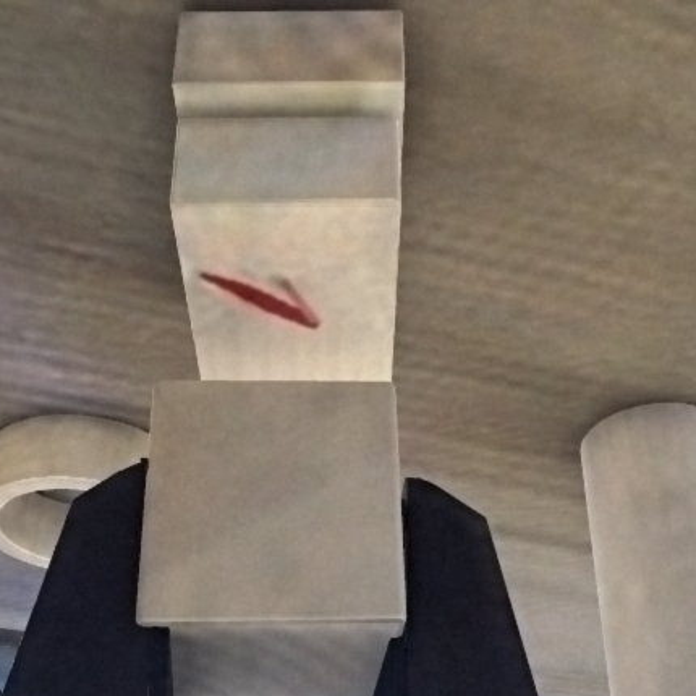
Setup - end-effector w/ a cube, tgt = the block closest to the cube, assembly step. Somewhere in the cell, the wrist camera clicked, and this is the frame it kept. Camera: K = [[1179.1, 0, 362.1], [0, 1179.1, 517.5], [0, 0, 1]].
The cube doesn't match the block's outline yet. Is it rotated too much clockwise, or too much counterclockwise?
It's rotated too much clockwise.
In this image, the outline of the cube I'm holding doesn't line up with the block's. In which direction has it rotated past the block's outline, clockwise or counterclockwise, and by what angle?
Clockwise, 3°.
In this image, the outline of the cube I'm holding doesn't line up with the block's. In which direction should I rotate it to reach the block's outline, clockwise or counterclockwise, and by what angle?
Counterclockwise, 3°.
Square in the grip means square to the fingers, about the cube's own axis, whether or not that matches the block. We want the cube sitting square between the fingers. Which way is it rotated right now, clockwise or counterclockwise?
Right now it's rotated counterclockwise, by 3°.
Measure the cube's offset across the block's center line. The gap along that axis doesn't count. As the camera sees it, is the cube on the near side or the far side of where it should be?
the near side
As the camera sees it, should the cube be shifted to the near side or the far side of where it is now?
the far side
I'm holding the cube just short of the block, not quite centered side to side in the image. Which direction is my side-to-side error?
Leftward.
